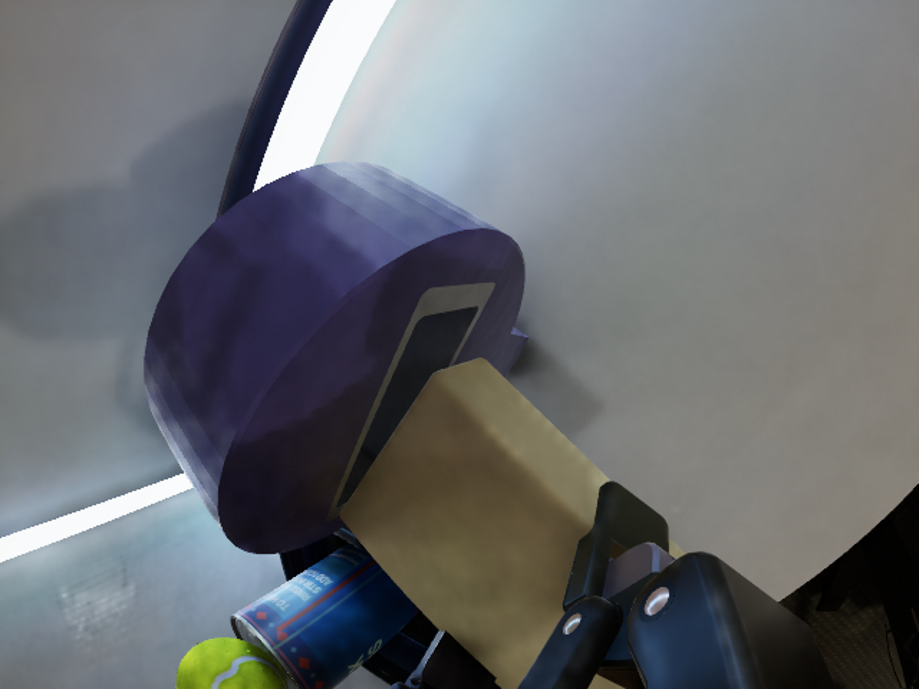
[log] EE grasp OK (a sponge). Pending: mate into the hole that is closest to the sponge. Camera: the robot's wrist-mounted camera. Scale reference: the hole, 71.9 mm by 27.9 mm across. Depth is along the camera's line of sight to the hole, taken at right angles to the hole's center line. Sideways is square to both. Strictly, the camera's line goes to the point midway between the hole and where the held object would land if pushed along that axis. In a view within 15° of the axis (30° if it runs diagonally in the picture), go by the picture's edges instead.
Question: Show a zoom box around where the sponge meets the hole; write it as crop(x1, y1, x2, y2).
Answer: crop(130, 169, 650, 689)
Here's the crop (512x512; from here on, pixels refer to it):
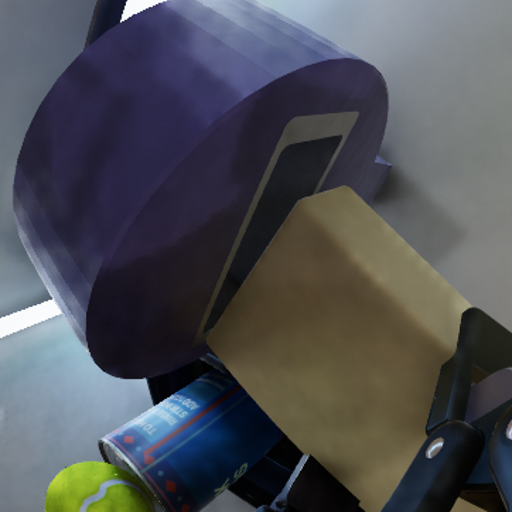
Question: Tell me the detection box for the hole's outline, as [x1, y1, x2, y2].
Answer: [201, 133, 344, 335]
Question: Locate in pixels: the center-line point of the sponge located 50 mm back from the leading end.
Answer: [385, 396]
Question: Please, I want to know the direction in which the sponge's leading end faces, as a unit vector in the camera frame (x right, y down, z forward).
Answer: [-0.67, -0.66, 0.33]
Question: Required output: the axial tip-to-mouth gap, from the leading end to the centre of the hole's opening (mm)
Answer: 4.3 mm
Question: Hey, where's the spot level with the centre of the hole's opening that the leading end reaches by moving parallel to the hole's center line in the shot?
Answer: [256, 261]
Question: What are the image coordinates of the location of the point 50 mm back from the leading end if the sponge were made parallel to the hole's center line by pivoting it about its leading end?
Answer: [399, 383]
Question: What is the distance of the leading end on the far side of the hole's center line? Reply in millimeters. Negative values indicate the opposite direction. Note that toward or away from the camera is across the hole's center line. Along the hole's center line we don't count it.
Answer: +4.4
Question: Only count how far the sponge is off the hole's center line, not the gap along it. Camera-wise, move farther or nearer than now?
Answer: Nearer
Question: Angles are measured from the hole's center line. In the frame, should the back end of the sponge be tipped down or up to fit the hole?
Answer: up
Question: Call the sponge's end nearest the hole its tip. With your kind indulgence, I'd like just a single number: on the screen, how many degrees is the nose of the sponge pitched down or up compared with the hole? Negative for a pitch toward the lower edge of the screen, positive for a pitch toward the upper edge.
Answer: +6°
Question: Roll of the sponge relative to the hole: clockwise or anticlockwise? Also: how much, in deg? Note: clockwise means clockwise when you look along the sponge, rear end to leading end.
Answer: Clockwise, 1°
